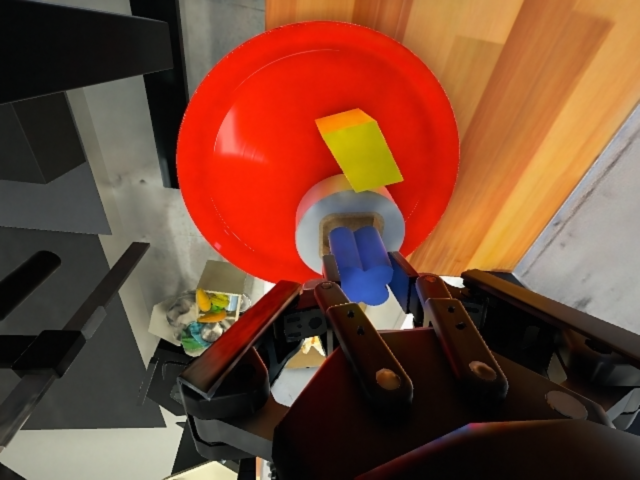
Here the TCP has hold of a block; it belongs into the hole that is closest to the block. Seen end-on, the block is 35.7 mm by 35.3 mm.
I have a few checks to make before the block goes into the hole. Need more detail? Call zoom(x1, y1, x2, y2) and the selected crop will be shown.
zoom(300, 190, 430, 320)
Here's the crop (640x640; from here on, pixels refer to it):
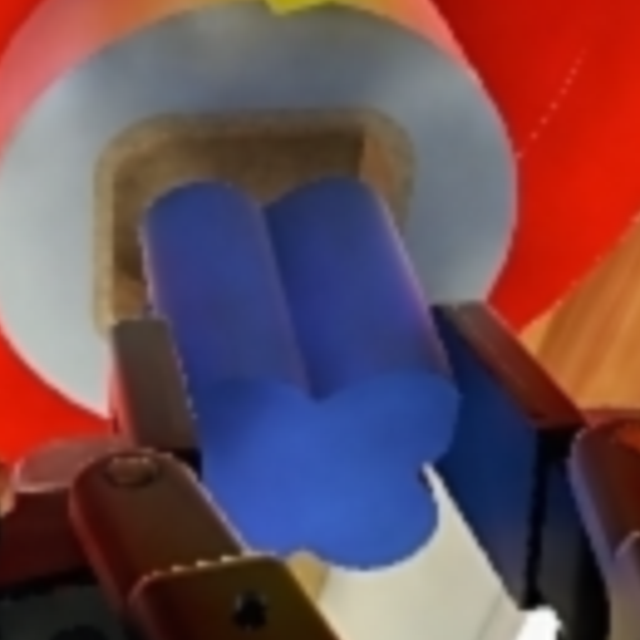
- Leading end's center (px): (258, 278)
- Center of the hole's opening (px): (249, 245)
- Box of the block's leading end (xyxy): [134, 173, 396, 373]
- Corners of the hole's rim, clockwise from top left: (114, 129), (404, 123), (365, 346), (109, 354)
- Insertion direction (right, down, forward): [-0.07, -0.59, 0.80]
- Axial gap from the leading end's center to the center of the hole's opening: 3.4 mm
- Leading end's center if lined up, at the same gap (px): (252, 259)
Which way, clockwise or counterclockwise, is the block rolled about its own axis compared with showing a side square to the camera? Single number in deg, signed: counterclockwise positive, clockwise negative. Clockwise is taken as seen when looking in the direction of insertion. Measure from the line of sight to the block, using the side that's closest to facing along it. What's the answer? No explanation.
-16
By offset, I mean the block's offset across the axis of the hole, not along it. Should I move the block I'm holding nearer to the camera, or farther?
I should move it nearer.
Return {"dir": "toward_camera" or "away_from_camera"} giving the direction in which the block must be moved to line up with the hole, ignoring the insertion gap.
{"dir": "toward_camera"}
